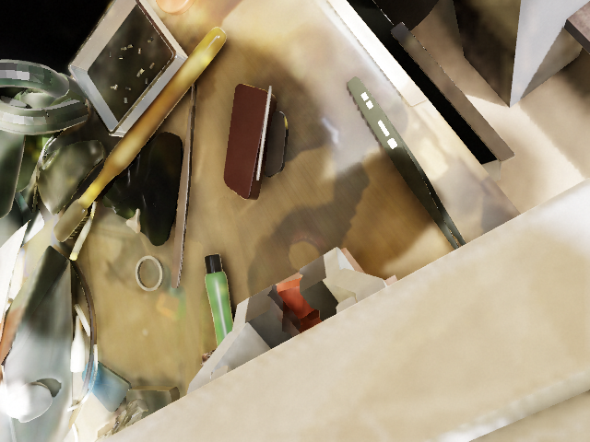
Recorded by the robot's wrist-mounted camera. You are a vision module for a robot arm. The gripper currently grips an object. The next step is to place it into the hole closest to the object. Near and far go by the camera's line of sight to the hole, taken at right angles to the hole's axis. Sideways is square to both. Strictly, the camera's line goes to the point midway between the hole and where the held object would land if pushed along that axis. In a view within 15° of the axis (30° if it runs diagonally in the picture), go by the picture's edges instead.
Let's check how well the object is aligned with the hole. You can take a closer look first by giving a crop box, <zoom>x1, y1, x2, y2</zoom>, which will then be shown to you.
<zoom>260, 260, 360, 360</zoom>
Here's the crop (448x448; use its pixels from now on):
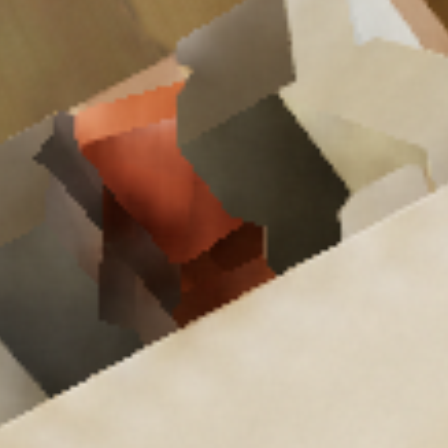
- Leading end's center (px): (235, 214)
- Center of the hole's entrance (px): (237, 233)
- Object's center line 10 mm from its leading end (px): (158, 130)
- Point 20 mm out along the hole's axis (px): (86, 59)
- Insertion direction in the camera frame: [0.59, 0.74, 0.32]
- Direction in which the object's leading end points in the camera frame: [0.60, 0.72, 0.35]
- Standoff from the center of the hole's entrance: 3.2 mm
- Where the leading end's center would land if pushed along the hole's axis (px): (258, 241)
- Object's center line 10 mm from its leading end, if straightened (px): (159, 127)
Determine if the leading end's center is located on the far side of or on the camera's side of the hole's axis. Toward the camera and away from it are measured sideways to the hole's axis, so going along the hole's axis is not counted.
Camera's side
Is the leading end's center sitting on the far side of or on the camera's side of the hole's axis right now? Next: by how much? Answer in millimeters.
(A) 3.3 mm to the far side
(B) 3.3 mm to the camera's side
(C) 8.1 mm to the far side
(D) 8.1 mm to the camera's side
B
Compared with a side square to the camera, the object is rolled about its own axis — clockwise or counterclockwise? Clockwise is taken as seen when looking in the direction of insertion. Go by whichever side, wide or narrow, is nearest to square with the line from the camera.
Clockwise
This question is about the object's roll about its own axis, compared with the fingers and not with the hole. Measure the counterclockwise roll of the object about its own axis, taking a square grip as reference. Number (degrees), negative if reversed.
5
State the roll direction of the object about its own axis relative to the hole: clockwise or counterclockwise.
Counterclockwise
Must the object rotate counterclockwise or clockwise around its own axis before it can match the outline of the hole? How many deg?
Clockwise, 15°
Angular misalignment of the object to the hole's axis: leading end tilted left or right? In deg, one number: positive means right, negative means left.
1
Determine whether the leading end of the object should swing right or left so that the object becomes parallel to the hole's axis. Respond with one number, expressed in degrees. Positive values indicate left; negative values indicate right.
1
